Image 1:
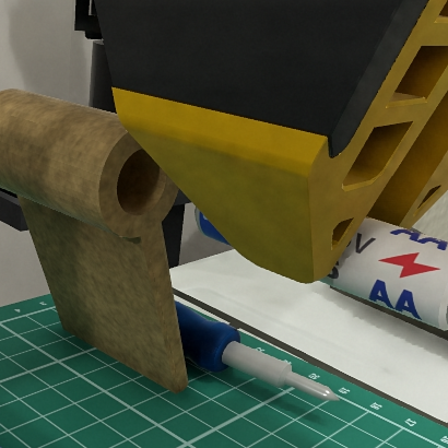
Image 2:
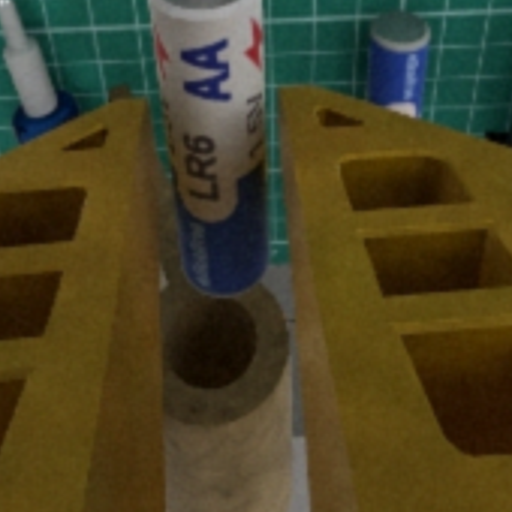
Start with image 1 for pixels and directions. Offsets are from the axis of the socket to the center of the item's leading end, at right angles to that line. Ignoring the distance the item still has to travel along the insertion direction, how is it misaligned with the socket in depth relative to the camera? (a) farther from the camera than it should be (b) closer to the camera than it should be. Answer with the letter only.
b
